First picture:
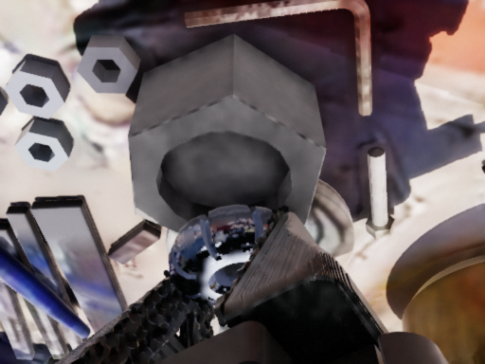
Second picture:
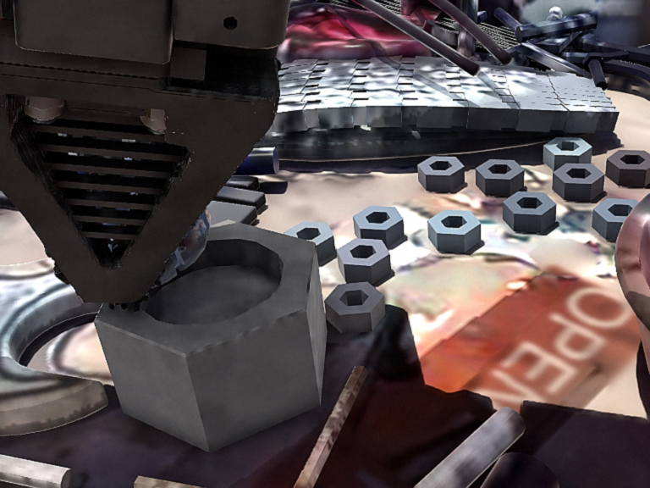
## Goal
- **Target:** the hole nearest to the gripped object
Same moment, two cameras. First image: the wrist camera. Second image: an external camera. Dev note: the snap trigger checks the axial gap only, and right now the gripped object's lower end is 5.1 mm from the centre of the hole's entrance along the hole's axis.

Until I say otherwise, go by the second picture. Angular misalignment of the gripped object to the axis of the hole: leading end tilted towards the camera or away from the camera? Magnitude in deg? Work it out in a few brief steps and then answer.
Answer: If it were straight, the gripped object would be seen about 60° from end-on
It's seen about 56° from end-on
Its rear end leans 60 - 56 = 4° towards the camera, so its leading end points away from the camera
Final answer: 4 degrees away

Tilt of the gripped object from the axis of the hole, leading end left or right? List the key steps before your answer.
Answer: Leading end at (148, 253)
10 mm back along its center line: (134, 225)
If it were straight, that would be at (140, 222)
The difference has a component of 6.2 px left
At about 3.76 px/mm, that's 6.2 / 3.76 = 1.6 mm
Its rear end leans asin(1.6 / 10) = 9° that way, so its leading end points right
Final answer: right

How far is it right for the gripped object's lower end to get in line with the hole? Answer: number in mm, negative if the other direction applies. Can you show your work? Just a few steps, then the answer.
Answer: Leading end at (148, 253), hole at (209, 278)
Gap along the axis ≈ 5.1 mm
Pushed straight in, it lands at (152, 268)
Its miss has a component of 52.9 px left
Scale that way ≈ 3.66 px/mm
Offset = 52.9 / 3.66 = 14.5 mm
Final answer: 14.5

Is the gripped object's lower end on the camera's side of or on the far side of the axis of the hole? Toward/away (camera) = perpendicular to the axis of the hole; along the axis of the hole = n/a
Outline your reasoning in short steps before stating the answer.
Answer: The second picture: leading end at (148, 253), hole at (209, 278)
The first picture: leading end at (229, 238), hole at (224, 184)
Let g be the gap along the axis, d the offset away from the second picture's camera, and s the offset to the right in the second picture
s ≈ -14.5 mm
In the second picture it looks 10.6 mm out along the axis: 0.84 g + 0.54 d + 0.02 s = 10.6
In the first picture it looks 2.2 mm across the axis (right is positive): -0.68 d - 0.73 s = 2.2
Solving: g = 5.0 mm, d = 12.3 mm
Final answer: far side
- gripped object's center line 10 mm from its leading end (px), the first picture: (235, 264)
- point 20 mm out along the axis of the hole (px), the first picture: (223, 236)
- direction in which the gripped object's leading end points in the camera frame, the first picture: [-0.18, -0.72, 0.67]
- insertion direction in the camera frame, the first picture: [0.00, -0.69, 0.72]
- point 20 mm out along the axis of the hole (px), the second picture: (195, 215)
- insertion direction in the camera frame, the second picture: [0.11, 0.84, 0.53]
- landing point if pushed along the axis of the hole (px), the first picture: (230, 226)
